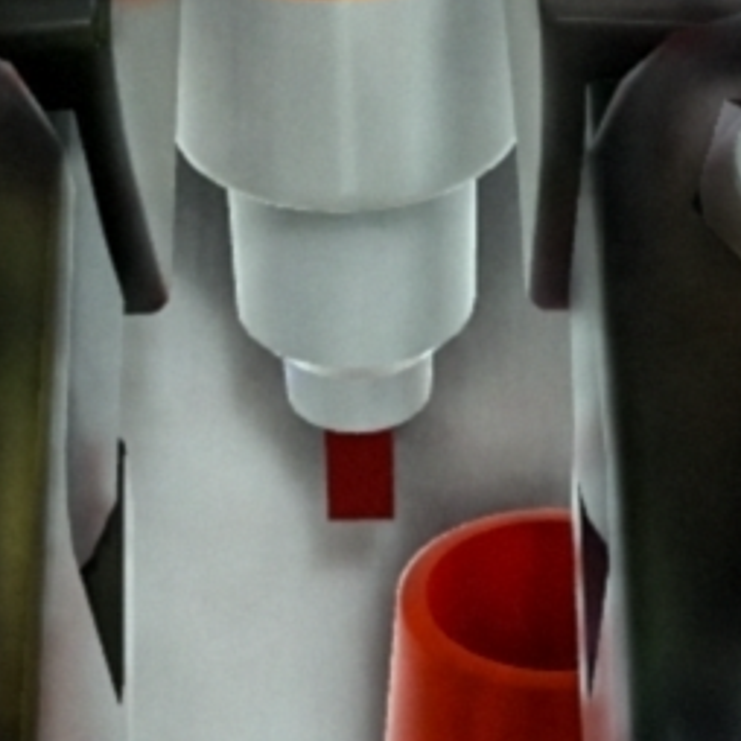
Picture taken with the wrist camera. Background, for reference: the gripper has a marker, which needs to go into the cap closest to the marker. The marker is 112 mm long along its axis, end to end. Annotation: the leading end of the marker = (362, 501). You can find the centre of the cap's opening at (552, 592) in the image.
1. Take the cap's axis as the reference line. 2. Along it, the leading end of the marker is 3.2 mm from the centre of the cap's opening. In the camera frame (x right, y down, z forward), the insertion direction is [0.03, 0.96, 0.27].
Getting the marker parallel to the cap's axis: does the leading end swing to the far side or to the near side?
Near side

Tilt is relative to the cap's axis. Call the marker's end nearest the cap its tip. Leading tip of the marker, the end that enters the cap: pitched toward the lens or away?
Away

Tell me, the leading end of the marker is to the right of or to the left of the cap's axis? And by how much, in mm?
9.0 mm left

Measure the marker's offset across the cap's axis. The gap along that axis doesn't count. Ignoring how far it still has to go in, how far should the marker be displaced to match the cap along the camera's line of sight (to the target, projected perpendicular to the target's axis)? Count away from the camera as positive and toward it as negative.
-2.9 mm

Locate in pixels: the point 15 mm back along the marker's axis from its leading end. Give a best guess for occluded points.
(352, 230)

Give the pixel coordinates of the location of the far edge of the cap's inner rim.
(546, 520)

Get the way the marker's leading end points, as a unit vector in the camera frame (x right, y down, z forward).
[0.03, 0.94, 0.34]

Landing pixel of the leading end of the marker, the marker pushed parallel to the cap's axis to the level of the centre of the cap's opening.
(364, 559)

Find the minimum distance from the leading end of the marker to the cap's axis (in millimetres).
9.5
